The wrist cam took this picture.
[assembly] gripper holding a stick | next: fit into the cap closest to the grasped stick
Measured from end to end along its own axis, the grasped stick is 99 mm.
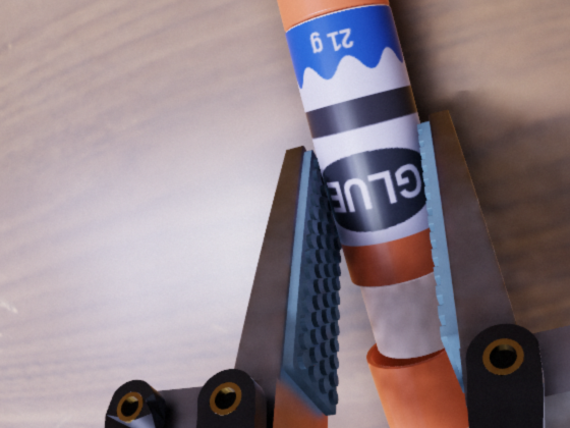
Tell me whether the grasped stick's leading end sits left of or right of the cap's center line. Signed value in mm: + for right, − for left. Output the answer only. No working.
2.3
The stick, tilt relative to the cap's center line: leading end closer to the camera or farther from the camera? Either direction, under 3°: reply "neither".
neither
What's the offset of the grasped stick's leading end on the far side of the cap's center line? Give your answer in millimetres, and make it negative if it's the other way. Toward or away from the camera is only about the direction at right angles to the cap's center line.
-2.0
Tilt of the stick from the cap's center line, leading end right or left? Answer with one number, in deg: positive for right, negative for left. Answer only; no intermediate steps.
-1
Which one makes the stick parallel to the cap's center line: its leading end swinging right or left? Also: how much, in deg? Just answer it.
1° right
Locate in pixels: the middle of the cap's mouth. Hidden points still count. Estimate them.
(412, 344)
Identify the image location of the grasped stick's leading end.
(419, 337)
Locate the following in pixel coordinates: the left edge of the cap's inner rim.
(370, 356)
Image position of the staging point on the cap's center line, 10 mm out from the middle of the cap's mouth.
(403, 311)
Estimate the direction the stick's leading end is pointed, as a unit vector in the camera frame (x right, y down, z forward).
[0.25, 0.95, 0.17]
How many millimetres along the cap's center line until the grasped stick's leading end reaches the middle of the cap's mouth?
2.3 mm
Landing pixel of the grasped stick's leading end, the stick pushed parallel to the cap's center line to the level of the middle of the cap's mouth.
(422, 345)
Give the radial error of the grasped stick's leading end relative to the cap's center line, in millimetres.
3.1
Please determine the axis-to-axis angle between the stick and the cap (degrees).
2
